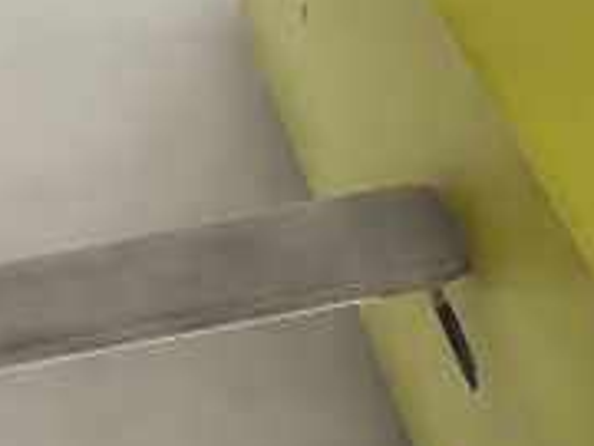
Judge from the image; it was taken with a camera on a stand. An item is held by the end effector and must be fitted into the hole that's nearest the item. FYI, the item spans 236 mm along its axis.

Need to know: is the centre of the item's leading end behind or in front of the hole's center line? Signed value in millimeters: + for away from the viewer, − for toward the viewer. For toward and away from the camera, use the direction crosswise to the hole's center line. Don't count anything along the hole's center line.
-7
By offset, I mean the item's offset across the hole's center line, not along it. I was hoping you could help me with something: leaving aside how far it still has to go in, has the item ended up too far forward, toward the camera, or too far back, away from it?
forward
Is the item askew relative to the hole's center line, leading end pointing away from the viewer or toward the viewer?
toward
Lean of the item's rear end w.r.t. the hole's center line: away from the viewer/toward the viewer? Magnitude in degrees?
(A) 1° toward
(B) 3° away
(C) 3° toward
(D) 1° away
B
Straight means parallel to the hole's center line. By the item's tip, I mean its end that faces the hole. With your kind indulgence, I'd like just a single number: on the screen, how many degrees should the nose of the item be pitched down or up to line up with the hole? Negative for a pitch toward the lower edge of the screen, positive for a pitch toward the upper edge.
-3°
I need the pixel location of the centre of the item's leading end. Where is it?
[452, 227]
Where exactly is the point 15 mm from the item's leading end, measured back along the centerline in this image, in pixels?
[252, 266]
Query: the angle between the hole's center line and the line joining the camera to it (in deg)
77
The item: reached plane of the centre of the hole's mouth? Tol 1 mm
yes
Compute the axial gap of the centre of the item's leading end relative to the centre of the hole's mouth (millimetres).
0
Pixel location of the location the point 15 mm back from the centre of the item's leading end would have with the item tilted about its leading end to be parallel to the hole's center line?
[251, 255]
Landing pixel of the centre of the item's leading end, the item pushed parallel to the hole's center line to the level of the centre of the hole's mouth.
[456, 226]
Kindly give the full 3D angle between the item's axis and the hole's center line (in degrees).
4
